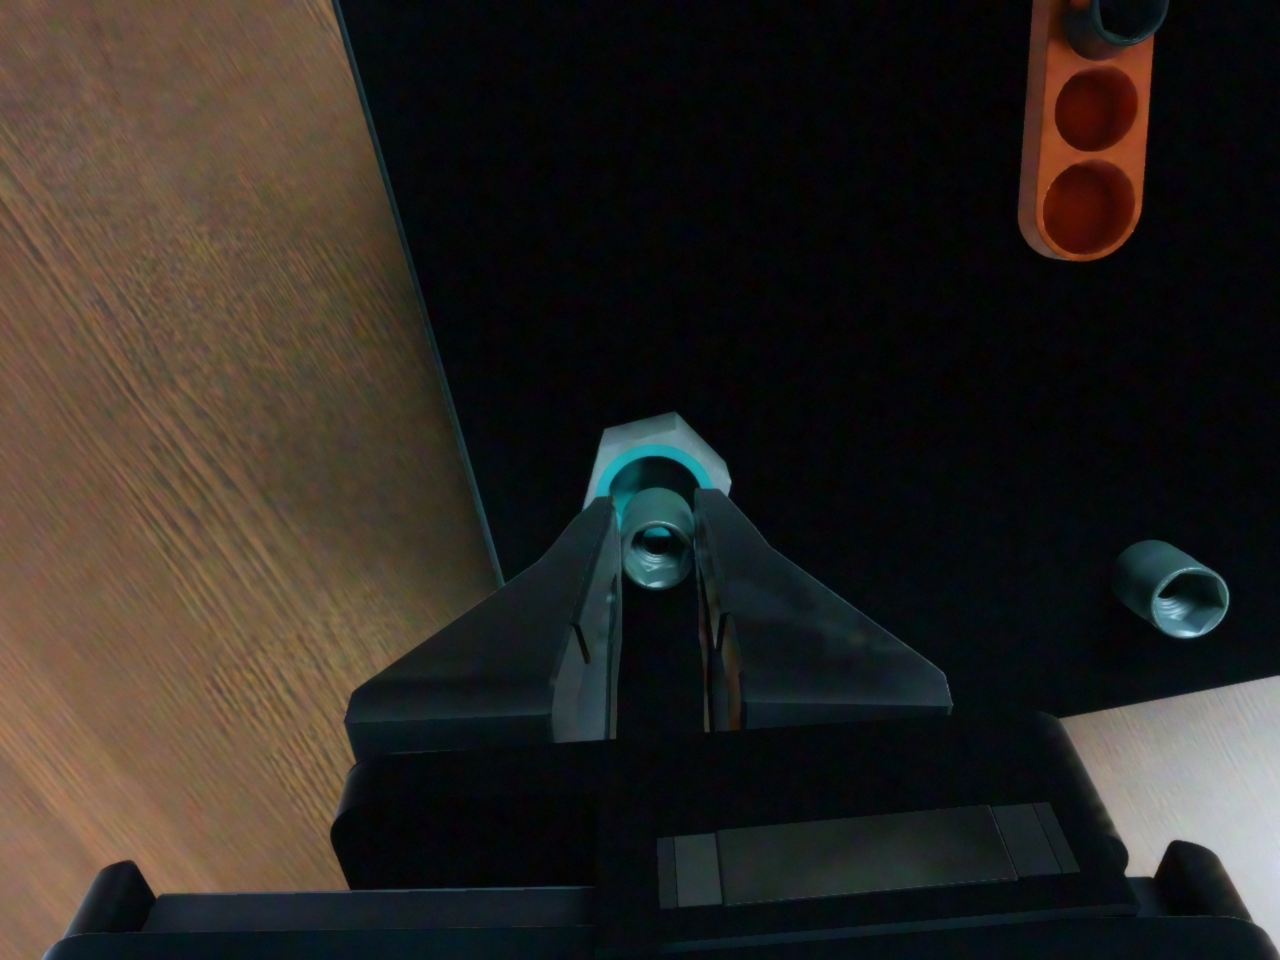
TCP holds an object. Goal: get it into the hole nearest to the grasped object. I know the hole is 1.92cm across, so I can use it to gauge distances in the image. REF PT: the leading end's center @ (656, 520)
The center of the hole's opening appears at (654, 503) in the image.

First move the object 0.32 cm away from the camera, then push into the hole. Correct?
Not yet. That move goes the wrong way. Tilt the object's back end 3° towards the camera, pivoting on its leading end. Shift the object 0.32 cm towards the camera. Then push it straight in.
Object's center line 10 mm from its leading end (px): (657, 538)
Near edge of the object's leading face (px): (657, 486)
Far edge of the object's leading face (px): (656, 554)
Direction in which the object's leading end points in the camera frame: [0.02, -0.29, 0.96]
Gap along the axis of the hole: 0.14 cm
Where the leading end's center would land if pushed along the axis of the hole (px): (656, 518)
